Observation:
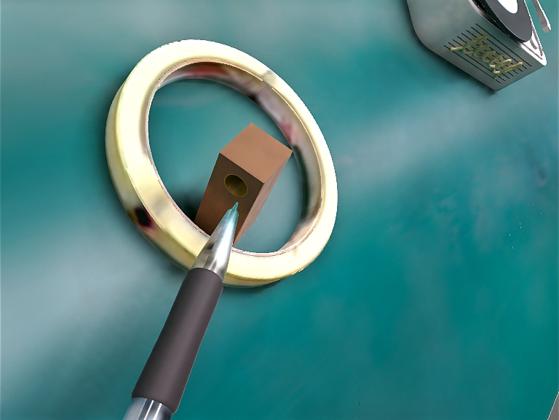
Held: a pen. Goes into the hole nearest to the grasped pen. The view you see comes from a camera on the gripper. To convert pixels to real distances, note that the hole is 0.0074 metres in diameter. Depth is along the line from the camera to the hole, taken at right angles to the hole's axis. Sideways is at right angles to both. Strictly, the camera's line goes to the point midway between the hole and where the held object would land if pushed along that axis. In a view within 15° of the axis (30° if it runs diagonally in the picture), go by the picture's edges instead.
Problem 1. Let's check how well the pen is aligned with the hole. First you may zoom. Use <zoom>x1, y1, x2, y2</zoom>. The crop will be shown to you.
<zoom>130, 140, 310, 320</zoom>
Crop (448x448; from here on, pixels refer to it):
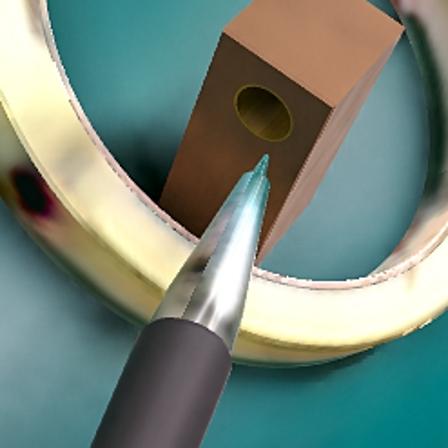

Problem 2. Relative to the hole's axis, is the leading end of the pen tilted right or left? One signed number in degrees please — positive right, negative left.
-15

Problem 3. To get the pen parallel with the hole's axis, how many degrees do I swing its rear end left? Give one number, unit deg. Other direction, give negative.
+15

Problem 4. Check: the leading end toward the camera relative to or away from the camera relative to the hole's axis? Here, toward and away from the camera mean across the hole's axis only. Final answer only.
Toward
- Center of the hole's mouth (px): (263, 113)
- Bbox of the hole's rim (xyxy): [236, 86, 290, 139]
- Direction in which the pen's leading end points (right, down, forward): [0.23, -0.71, 0.67]
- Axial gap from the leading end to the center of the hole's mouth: 7 mm
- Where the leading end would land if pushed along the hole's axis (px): (299, 120)
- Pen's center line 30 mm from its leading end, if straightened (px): (100, 337)
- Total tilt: 15 degrees
